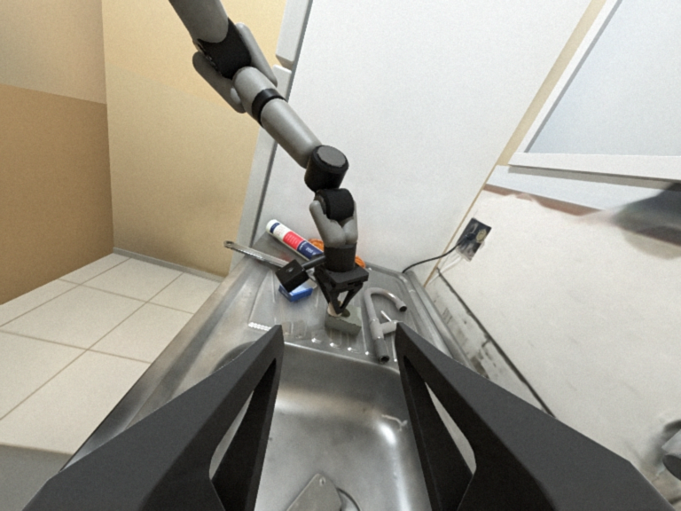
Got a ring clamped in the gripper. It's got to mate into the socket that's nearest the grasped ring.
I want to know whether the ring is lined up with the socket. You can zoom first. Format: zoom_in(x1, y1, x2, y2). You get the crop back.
zoom_in(300, 260, 400, 360)
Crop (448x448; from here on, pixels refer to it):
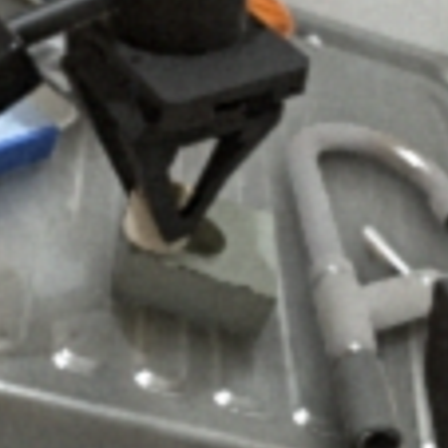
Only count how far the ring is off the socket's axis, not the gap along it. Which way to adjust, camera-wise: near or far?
Far.
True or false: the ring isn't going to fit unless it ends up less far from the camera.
False
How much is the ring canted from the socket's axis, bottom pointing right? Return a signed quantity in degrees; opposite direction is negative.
6
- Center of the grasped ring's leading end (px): [155, 232]
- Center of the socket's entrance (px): [194, 232]
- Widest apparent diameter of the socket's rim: 69 px
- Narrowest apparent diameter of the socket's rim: 40 px
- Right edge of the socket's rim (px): [225, 246]
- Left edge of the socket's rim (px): [162, 218]
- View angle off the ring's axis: 56°
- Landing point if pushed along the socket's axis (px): [154, 234]
